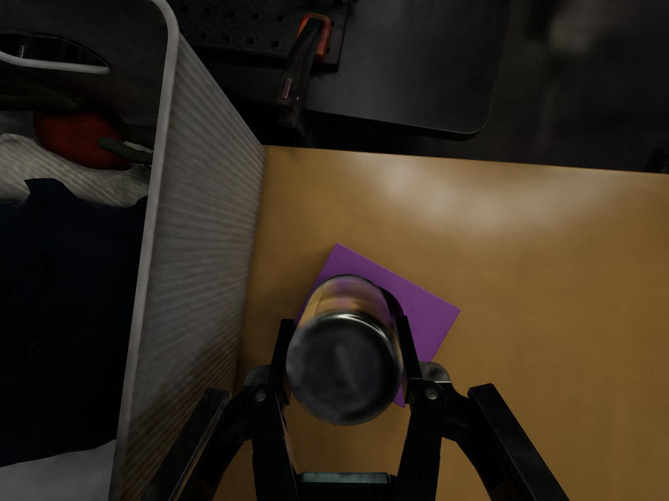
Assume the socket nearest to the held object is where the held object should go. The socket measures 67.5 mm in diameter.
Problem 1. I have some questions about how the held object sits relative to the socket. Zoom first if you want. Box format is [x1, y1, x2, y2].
[210, 180, 420, 390]
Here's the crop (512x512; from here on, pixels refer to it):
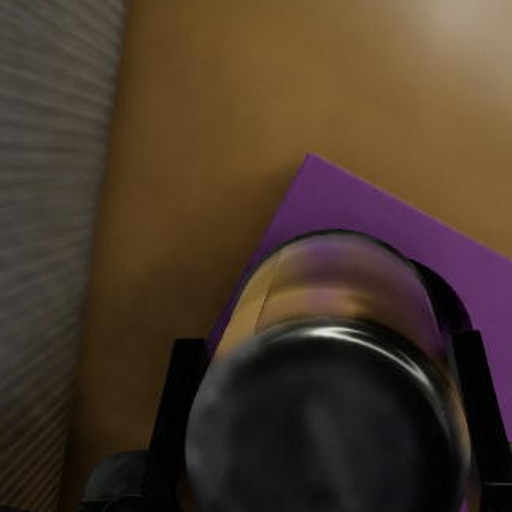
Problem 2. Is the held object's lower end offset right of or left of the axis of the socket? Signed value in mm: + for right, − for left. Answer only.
-14.2
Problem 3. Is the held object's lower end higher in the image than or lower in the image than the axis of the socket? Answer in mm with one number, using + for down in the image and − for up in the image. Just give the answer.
-10.9
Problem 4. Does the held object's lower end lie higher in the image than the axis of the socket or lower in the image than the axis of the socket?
higher
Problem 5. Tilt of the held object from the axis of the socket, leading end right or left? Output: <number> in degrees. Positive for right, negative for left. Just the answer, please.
-1
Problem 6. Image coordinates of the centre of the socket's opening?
(377, 349)
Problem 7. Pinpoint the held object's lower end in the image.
(334, 333)
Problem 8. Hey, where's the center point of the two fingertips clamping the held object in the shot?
(329, 346)
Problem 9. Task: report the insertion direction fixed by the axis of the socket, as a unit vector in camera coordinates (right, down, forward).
[0.08, -0.01, 1.00]
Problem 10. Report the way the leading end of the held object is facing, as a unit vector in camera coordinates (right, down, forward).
[0.06, 0.00, 1.00]
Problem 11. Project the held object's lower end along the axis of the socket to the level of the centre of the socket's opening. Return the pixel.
(336, 317)
